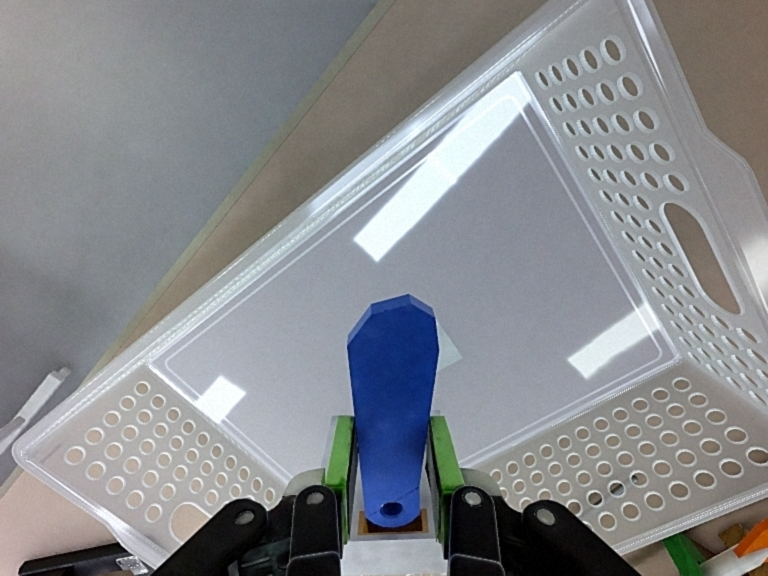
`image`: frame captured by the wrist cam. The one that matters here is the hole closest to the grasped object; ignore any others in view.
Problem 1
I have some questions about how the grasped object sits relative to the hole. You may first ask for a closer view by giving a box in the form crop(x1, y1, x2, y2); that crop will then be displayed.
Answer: crop(310, 366, 520, 576)
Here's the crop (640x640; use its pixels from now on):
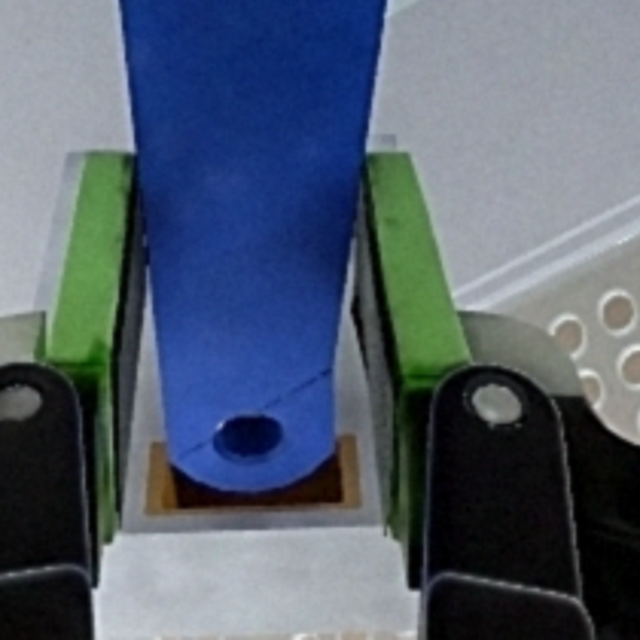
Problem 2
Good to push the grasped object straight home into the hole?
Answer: No. Tilt the grasped object's back end 5° to the left and 3° further from the camera, pivoting on its leading end. Roll it 3° clockwise, as seen from its back end. Then guide it straight in.
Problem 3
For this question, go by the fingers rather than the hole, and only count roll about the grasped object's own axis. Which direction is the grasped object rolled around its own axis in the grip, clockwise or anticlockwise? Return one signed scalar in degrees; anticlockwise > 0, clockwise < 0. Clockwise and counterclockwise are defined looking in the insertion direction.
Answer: 2
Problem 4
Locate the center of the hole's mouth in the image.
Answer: (252, 474)
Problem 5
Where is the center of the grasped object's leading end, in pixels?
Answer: (250, 468)
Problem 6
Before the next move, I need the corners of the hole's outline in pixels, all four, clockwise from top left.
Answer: (166, 446), (339, 440), (344, 503), (161, 509)
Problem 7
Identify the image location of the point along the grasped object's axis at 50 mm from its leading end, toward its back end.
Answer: (250, 224)
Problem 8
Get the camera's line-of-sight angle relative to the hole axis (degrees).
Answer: 36°
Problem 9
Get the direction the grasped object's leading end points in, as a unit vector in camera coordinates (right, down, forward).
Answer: [0.01, 0.90, 0.43]
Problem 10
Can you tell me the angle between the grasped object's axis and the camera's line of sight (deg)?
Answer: 33°
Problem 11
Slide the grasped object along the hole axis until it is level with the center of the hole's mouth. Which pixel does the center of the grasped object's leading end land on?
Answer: (251, 476)
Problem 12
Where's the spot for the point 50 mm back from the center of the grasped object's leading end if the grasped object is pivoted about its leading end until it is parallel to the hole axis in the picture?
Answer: (218, 210)
